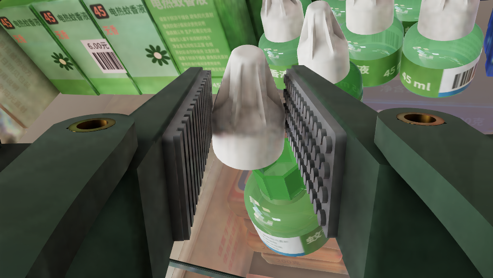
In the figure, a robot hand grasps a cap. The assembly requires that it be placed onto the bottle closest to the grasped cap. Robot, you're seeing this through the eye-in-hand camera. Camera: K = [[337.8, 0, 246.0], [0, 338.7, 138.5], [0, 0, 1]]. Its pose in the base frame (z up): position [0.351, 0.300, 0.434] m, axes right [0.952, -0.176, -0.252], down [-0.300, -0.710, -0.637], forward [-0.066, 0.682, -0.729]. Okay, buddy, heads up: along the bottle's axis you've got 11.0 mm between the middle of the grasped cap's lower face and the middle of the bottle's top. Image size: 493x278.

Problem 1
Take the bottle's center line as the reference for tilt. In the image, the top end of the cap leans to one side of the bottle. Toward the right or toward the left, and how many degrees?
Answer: Toward the right, 15°

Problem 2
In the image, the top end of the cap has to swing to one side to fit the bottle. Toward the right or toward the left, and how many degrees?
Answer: Toward the left, 15°

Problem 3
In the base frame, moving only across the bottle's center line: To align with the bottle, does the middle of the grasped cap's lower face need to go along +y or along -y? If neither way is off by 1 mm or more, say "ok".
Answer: -y

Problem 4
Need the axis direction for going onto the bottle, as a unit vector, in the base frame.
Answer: [0.00, 0.00, -1.00]

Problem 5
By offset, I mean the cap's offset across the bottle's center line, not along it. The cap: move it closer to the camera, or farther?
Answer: Closer

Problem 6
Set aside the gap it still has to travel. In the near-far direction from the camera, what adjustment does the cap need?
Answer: Move it nearer the camera.

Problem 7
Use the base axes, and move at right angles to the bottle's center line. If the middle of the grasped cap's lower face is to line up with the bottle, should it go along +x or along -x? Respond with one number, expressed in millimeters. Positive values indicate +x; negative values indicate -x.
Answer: +8

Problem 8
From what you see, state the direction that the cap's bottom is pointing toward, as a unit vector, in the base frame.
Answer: [-0.25, -0.03, -0.97]

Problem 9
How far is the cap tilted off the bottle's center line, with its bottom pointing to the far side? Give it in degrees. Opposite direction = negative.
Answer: -1
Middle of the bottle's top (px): x=275, y=157
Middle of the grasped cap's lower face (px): x=248, y=143
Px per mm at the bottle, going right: 2.5
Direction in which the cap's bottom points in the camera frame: [0.01, 0.72, 0.70]
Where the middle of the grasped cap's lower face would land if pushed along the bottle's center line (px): x=255, y=160
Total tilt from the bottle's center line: 15°
